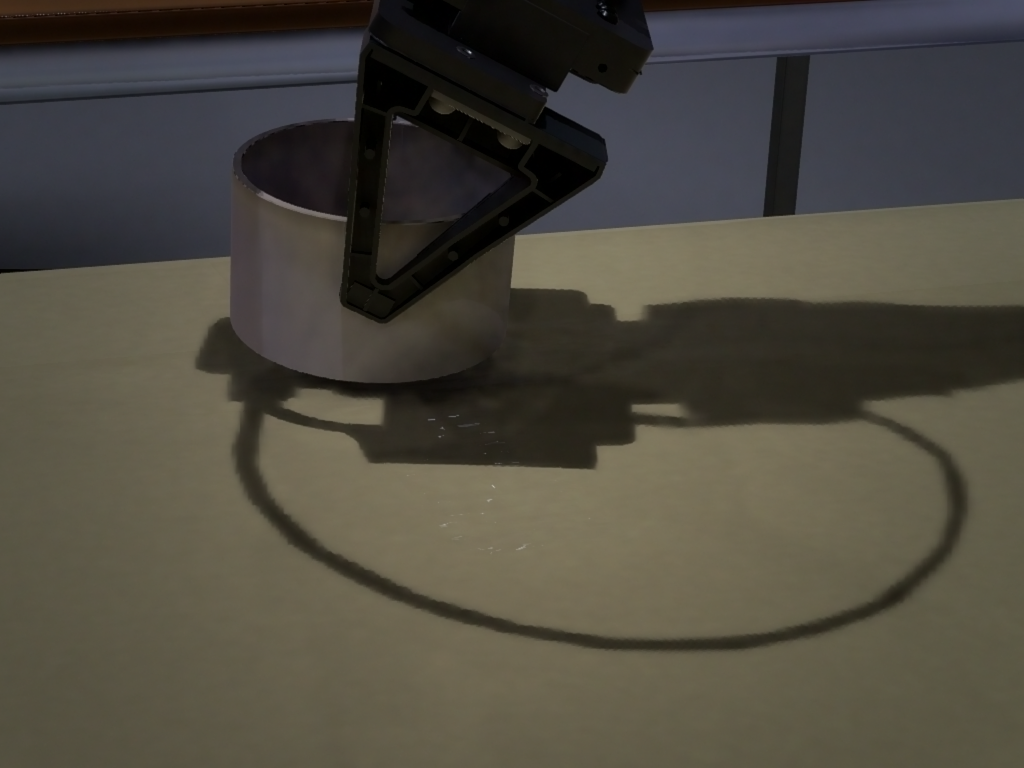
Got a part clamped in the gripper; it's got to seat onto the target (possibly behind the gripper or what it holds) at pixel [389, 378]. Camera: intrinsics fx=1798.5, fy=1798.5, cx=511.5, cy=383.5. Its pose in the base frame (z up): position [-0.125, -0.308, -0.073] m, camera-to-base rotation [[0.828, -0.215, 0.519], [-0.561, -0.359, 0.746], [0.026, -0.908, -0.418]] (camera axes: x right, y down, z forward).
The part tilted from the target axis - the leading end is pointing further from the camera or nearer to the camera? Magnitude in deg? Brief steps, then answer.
Leading end at (369, 318)
10 mm back along its center line: (370, 288)
If it were straight, that would be at (369, 287)
The difference has a component of 0.7 px nearer to the camera
At about 1.25 px/mm, that's 0.7 / 1.25 = 0.6 mm
Its rear end leans asin(0.6 / 10) = 3° that way, so its leading end points further from the camera
Answer: 3° further
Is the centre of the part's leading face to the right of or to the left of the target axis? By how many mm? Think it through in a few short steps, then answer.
Leading end at (369, 318), target at (389, 378)
Gap along the axis ≈ 18.3 mm
Pushed straight on, it lands at (369, 374)
Its miss has a component of 19.4 px to the left
Scale that way ≈ 3.33 px/mm
Offset = 19.4 / 3.33 = 5.8 mm
Answer: 5.8 mm left
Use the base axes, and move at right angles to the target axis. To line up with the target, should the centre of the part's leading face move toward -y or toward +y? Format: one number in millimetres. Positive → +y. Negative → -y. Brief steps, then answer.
Move to the right ≈ 5.8 mm, along [0.86, -0.50, 0.00]
Move further from the camera ≈ -3.3 mm, along [0.50, 0.86, 0.00]
y: 5.8 × -0.5 + -3.3 × 0.86 = -5.7 mm
Answer: -5.7
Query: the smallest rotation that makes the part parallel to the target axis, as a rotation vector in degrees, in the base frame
[-4, -1, 0]
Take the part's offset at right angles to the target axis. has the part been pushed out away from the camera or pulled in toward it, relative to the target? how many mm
pushed out away from the camera, 3.3 mm
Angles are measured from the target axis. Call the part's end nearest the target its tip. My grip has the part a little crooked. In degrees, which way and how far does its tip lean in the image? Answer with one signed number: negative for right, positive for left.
3°
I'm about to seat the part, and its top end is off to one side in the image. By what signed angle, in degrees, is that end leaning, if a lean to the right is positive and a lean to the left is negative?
3°
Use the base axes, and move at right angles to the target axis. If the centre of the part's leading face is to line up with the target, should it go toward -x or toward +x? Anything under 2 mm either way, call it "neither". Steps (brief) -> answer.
Move to the right ≈ 5.8 mm, along [0.86, -0.50, 0.00]
Move further from the camera ≈ -3.3 mm, along [0.50, 0.86, 0.00]
x: 5.8 × 0.86 + -3.3 × 0.5 = 3.3 mm
Answer: +x
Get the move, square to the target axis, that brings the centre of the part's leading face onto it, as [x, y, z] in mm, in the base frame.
[3.4, -5.8, 0.0]
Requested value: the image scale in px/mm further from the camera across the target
1.4
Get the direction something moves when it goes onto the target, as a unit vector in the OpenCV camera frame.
[-0.03, 0.91, 0.42]
